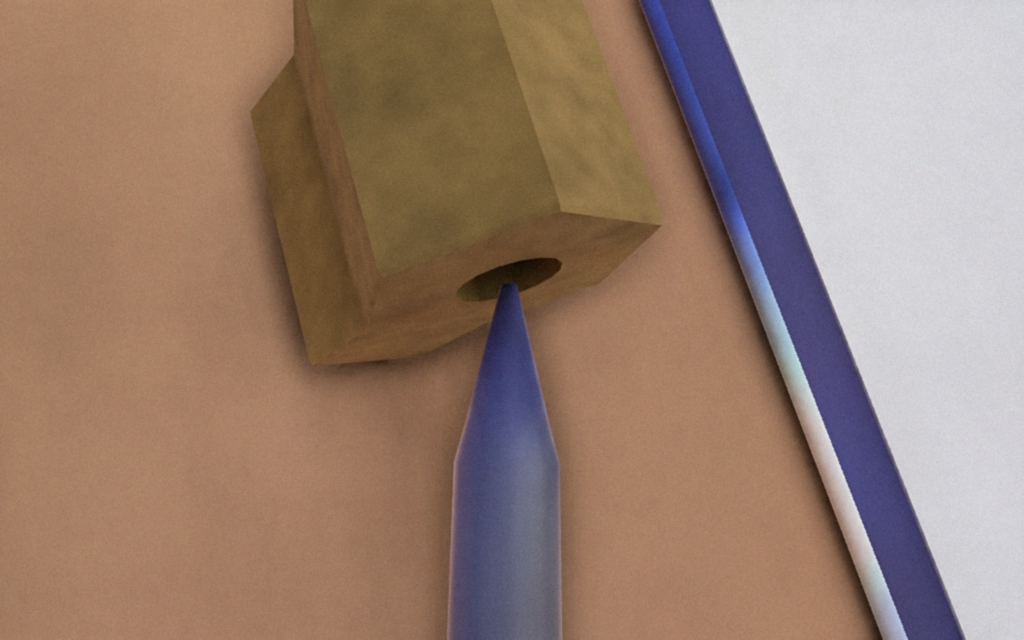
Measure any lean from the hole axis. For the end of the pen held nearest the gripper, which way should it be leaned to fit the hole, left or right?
right
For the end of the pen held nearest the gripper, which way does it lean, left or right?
left
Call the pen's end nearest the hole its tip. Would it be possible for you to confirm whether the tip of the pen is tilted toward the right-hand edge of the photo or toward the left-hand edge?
It is tilted toward the right-hand edge.
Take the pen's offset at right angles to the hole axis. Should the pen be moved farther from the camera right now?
Yes
